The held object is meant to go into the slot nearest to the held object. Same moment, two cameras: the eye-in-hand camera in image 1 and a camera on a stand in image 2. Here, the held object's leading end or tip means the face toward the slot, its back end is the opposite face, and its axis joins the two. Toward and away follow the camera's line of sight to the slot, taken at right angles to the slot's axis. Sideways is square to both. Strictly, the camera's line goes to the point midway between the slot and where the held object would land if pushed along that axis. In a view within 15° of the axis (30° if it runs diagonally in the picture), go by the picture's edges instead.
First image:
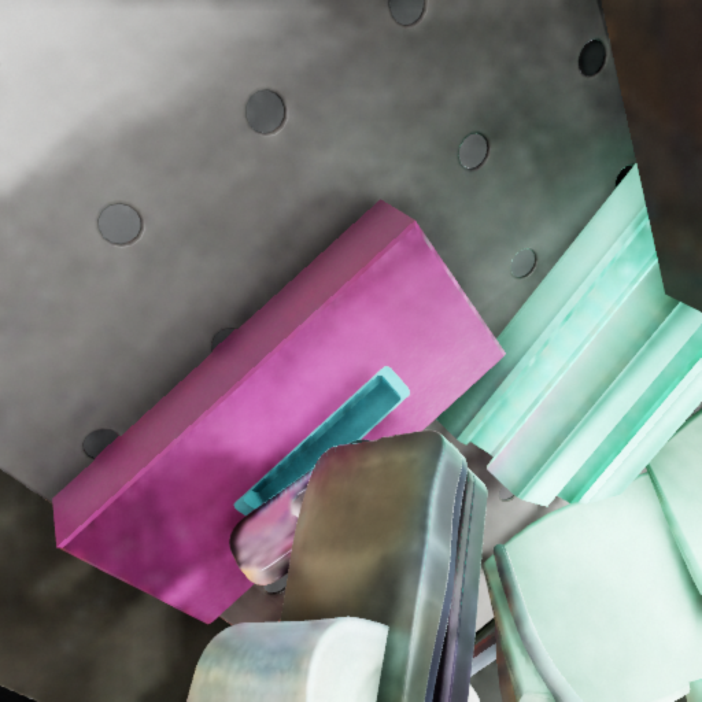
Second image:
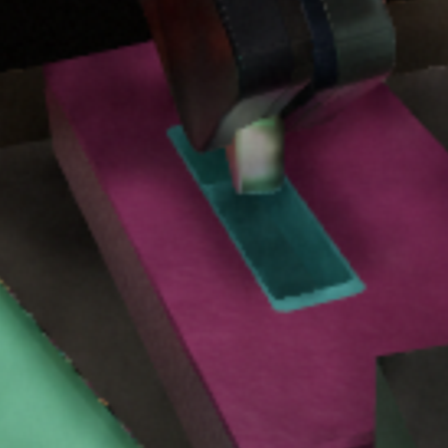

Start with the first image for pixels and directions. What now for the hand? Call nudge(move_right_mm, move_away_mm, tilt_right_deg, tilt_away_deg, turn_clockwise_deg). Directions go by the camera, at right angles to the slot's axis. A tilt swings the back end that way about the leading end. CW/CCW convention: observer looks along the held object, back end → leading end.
nudge(6.6, -0.5, -3, 2, -12)
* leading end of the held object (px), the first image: [299, 487]
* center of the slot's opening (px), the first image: [323, 447]
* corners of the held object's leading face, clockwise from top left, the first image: [225, 527], [358, 432], [368, 449], [239, 543]
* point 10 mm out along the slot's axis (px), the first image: [348, 484]
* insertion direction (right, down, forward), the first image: [-0.41, -0.45, 0.79]
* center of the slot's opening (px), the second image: [256, 202]
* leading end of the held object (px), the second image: [242, 128]
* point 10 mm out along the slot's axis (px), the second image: [251, 110]
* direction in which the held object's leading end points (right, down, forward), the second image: [0.07, 0.77, 0.63]
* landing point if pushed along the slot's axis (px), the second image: [244, 166]
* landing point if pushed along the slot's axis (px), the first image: [290, 471]
